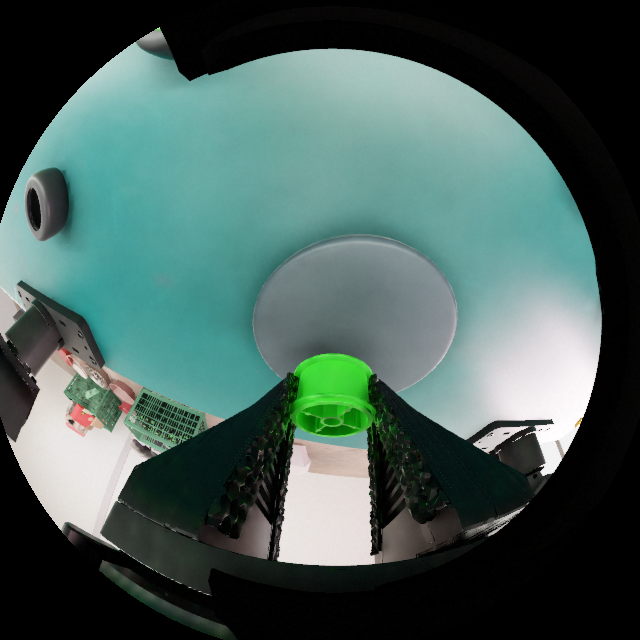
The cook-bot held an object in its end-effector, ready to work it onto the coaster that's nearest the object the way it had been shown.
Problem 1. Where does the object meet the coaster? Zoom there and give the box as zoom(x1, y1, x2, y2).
zoom(170, 210, 550, 590)
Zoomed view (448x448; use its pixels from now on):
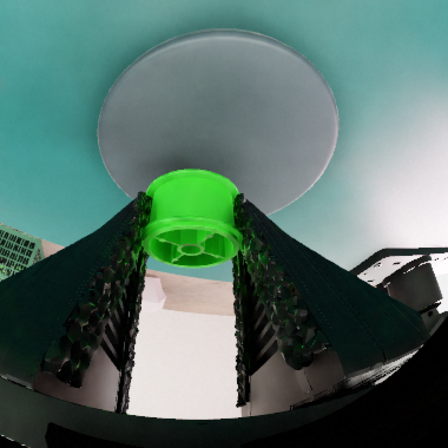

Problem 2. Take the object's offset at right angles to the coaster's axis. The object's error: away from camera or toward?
Away from the camera.

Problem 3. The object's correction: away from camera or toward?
Toward the camera.

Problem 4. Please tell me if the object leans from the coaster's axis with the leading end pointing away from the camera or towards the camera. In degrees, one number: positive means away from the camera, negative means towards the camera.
-1.1

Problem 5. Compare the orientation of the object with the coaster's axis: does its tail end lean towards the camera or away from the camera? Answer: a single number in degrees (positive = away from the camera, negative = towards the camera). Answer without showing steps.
1.1

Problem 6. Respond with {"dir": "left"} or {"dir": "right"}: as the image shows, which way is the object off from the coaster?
{"dir": "left"}

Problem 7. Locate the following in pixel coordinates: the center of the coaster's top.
(221, 161)

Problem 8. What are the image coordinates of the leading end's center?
(192, 197)

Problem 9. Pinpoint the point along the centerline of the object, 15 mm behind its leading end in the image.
(191, 232)

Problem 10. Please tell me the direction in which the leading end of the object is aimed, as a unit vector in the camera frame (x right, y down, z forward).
[0.07, -0.62, 0.78]

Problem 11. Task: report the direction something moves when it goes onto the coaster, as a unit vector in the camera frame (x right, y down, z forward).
[0.06, -0.60, 0.80]

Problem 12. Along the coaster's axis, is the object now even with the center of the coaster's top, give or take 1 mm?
no

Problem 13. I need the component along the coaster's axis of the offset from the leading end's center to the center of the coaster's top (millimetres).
16 mm

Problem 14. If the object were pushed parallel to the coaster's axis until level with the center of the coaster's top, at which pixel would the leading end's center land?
(193, 167)
